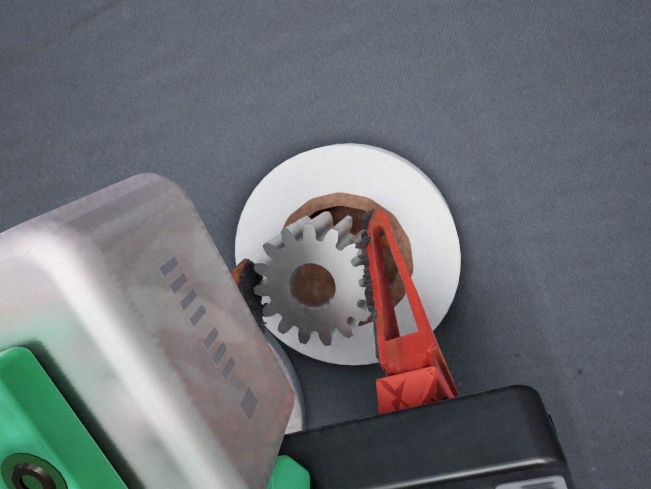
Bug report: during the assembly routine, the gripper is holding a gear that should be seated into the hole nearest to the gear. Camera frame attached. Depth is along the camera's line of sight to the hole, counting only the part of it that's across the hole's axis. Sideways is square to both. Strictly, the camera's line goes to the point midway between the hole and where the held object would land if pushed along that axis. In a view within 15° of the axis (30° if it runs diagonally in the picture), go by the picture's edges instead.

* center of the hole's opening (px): (342,262)
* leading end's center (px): (329,266)
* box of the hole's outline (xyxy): [287, 206, 398, 314]
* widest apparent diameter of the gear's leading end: 111 px
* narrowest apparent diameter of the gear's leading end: 104 px
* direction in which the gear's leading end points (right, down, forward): [0.23, -0.22, 0.95]
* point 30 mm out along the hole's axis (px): (328,285)
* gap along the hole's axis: 21 mm
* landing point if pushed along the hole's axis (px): (338,251)
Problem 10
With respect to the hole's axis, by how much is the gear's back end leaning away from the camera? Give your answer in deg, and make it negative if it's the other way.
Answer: -1
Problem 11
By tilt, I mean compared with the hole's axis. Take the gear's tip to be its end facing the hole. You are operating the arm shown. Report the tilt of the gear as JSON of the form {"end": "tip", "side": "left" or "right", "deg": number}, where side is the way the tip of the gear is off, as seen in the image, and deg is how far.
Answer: {"end": "tip", "side": "right", "deg": 3}
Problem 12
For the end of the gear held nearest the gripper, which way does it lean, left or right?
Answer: left
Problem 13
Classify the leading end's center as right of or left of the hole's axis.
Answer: left
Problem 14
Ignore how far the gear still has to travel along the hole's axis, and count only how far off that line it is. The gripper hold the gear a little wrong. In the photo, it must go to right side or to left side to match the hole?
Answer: Right side
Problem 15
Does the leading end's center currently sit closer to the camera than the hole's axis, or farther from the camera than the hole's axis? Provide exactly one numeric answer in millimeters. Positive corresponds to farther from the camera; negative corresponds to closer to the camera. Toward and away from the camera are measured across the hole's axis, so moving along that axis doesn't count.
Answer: -3
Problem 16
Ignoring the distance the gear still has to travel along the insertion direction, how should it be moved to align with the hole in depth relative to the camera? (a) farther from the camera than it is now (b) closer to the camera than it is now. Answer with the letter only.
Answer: a
